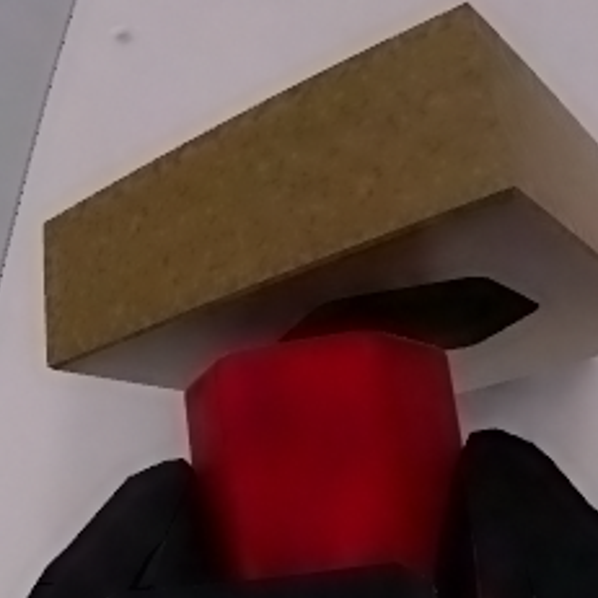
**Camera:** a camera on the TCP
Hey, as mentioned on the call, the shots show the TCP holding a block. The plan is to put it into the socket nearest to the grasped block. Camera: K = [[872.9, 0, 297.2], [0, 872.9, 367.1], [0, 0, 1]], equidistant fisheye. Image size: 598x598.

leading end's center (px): [313, 365]
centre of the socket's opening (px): [407, 326]
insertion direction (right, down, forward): [-0.12, -0.96, 0.25]
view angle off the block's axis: 77 deg
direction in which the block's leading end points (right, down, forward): [-0.13, -0.97, 0.22]
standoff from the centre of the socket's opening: 6.5 mm
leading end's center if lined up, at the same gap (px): [413, 363]
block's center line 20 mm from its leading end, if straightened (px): [329, 490]
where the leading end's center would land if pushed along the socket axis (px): [308, 326]

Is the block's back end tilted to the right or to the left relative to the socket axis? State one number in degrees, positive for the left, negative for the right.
0

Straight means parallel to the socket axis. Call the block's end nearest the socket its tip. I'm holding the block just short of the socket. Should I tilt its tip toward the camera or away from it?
Away from the camera.

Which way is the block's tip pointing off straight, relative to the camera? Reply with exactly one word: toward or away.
toward

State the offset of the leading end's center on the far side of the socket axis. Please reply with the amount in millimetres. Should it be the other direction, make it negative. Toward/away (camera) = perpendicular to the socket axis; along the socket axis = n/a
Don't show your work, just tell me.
-8.3

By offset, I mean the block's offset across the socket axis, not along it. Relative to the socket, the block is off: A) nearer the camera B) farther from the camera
A

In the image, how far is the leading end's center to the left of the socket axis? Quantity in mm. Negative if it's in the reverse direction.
16.2

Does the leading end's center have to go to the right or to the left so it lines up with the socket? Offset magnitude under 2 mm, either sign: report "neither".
right
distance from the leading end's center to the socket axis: 18.2 mm
